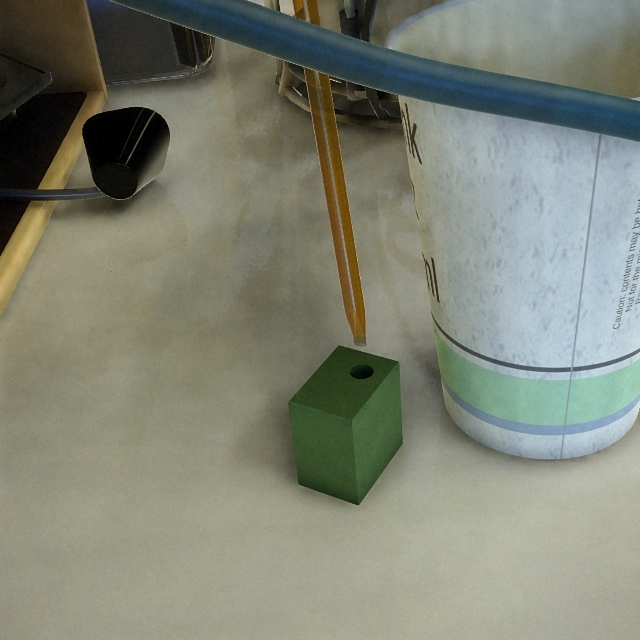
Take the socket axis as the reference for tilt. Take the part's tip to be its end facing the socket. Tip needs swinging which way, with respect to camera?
Away from the camera.

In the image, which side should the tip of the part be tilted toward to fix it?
Left

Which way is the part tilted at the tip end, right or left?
Right
